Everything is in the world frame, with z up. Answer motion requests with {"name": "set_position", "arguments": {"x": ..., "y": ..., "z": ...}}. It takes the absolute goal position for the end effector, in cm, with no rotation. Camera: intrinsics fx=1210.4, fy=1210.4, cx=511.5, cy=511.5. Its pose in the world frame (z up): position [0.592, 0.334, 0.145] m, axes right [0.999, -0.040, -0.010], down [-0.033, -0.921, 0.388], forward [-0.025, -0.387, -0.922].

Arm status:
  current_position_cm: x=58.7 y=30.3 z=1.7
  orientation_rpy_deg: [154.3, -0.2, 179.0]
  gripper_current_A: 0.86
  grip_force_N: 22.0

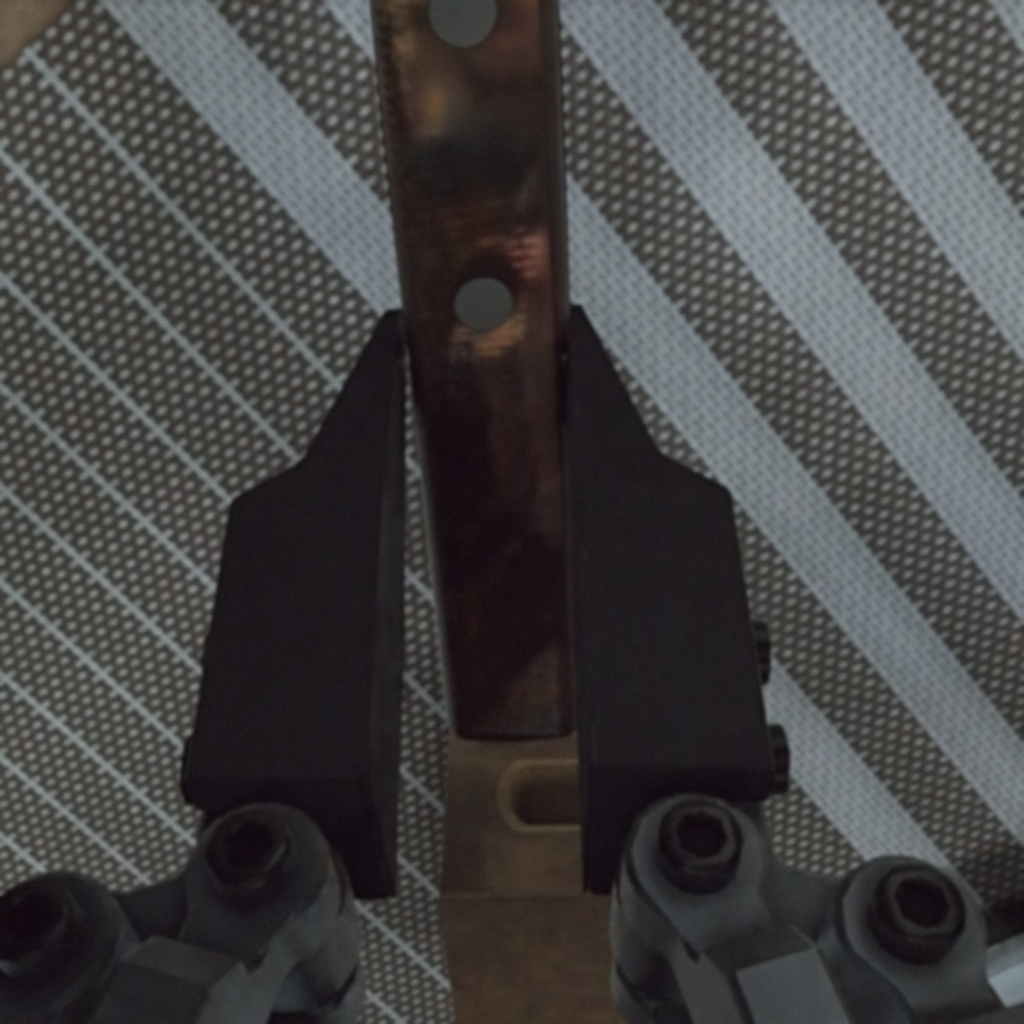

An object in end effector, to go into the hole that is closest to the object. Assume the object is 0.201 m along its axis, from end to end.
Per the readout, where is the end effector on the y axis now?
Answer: 30.3
